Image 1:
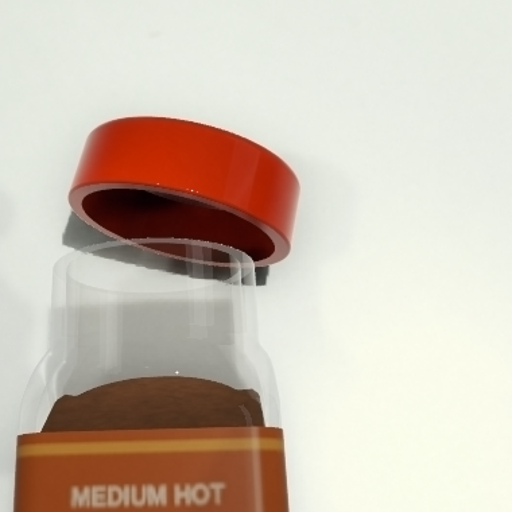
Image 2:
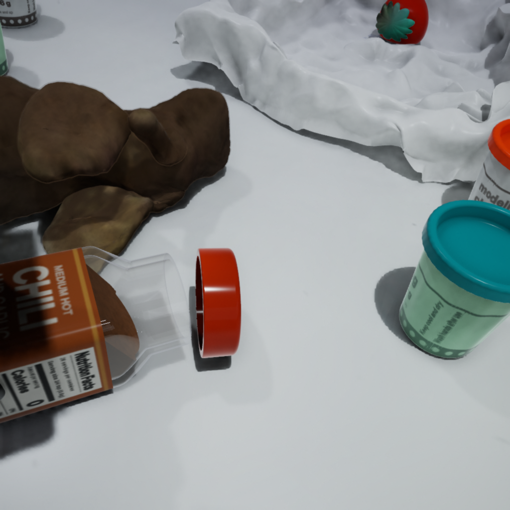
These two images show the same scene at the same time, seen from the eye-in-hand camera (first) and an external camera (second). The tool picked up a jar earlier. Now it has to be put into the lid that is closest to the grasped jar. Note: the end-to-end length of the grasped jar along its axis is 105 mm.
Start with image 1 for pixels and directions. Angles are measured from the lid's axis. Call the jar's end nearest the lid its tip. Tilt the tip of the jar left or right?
Right
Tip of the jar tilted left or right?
Left
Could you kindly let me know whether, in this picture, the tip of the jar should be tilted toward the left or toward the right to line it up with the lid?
The tip should be tilted toward the right.
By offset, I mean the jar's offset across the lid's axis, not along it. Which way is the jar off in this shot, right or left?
It's off to the left.
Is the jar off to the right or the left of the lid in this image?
The left
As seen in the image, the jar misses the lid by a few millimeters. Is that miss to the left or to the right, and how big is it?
To the left, 2.5 mm
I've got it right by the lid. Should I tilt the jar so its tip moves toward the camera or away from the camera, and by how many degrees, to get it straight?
Tip toward the camera, 3°
